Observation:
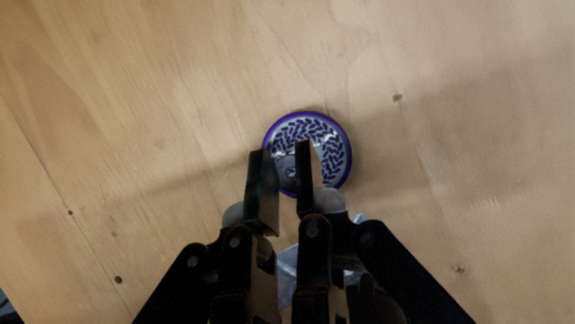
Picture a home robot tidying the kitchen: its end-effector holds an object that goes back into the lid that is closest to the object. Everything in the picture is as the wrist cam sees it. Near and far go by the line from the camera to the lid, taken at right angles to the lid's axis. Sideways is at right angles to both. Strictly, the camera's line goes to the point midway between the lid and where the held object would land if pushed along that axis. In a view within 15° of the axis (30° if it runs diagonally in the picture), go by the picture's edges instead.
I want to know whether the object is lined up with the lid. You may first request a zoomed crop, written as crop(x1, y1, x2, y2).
crop(250, 50, 430, 230)
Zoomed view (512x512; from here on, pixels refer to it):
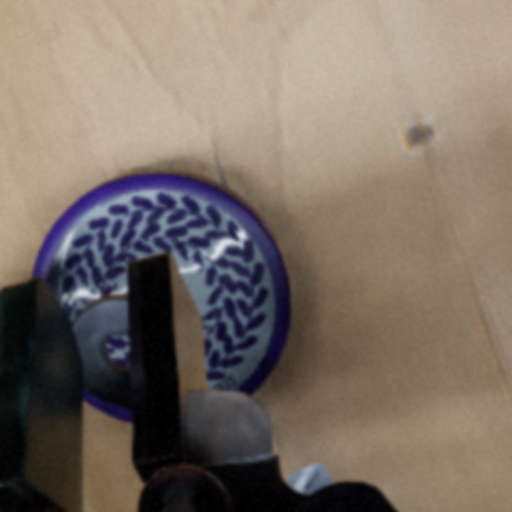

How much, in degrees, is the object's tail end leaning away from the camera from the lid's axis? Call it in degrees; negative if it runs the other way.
4

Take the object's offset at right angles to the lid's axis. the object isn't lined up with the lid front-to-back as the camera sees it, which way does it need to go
back, away from the camera

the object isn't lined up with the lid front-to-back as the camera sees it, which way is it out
forward, toward the camera

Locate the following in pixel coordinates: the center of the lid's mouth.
x=156, y=306

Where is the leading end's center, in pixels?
x=125, y=347

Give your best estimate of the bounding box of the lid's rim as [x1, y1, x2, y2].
[45, 190, 274, 415]

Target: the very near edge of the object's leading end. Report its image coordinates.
x=150, y=300

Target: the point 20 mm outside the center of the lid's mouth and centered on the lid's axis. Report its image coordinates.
x=145, y=329

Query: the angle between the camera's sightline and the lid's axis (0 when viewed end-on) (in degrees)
17 degrees

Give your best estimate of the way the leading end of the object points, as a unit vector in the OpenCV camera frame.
[0.20, -0.33, 0.92]

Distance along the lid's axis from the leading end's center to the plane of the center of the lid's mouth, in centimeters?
6.13 cm

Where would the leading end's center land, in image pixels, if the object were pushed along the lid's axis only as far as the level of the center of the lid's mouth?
x=167, y=272
